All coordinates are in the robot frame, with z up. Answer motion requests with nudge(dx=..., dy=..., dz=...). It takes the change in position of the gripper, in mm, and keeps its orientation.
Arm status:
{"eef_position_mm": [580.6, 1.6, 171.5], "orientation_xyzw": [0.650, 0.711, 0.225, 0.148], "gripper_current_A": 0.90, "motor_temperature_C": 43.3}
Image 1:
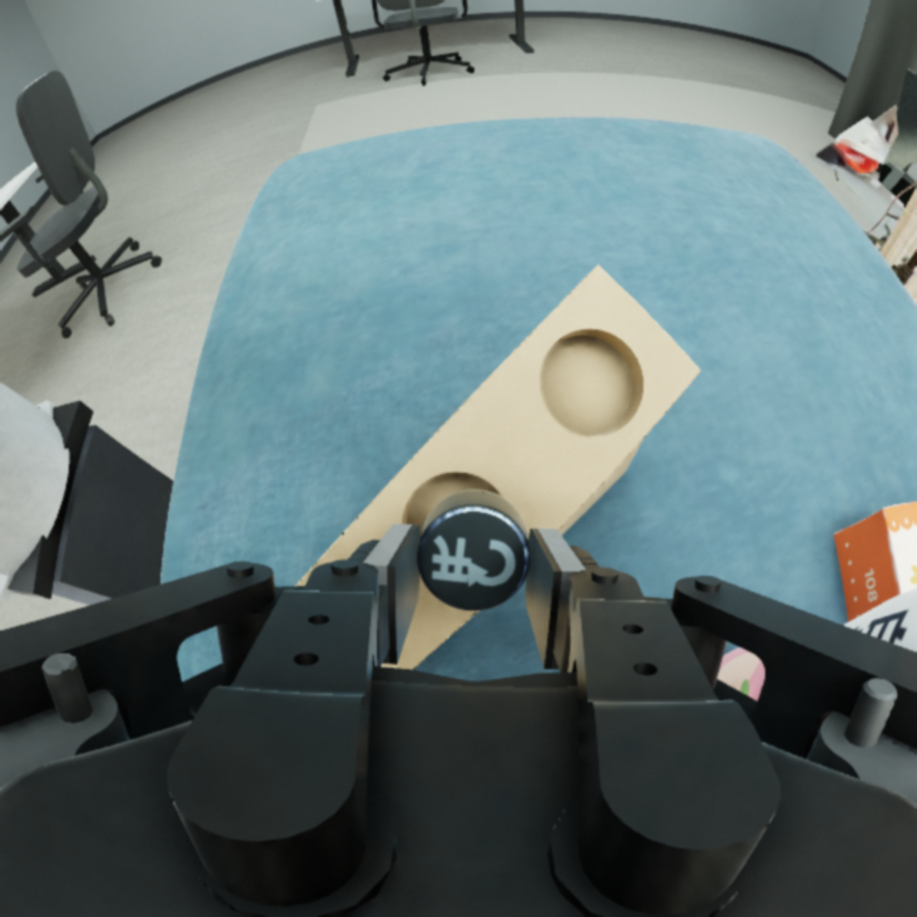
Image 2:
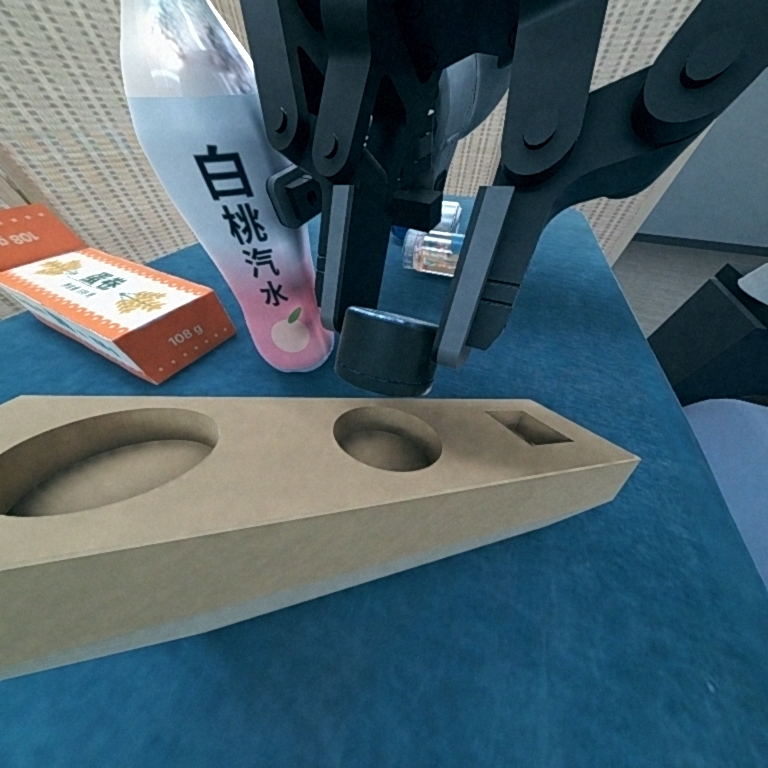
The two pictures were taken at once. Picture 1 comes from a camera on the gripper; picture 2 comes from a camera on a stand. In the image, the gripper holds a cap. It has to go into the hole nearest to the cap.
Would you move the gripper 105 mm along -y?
nudge(dx=0.0, dy=-105.0, dz=0.0)
